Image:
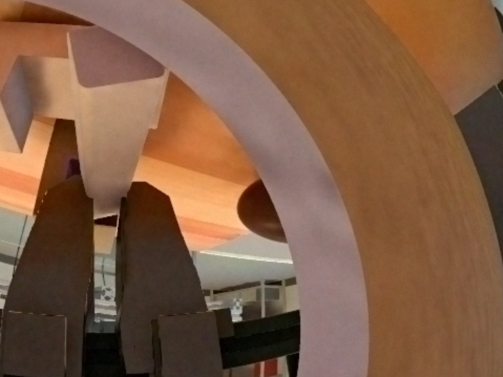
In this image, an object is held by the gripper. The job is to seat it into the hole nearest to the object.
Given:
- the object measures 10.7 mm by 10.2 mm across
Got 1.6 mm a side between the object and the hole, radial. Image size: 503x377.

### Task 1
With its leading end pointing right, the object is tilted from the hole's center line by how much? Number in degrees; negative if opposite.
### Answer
1
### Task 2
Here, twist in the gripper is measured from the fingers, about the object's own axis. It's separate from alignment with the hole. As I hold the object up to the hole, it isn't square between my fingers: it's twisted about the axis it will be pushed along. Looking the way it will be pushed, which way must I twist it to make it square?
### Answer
Clockwise
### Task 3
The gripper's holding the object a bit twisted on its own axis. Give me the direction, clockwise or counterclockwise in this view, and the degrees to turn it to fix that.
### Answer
Clockwise, 14°
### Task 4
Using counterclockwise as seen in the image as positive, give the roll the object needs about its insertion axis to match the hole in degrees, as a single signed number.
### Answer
-20
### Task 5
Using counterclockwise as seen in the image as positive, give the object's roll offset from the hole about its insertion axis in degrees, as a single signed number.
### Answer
20
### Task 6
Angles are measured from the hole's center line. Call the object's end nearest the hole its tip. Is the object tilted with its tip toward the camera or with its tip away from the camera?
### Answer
It's tilted 7° with its tip away from the camera.
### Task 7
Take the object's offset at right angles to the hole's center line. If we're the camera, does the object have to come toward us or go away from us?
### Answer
away from us
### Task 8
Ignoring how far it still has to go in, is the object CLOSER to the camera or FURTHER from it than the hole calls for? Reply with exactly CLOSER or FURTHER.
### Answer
CLOSER
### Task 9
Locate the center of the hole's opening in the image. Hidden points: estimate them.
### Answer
[87, 178]
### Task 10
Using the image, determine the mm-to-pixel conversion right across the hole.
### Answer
3.0
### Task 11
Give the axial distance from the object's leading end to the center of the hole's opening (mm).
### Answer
2.9 mm
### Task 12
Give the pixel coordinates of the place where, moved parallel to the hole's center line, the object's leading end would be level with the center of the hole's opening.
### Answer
[102, 205]
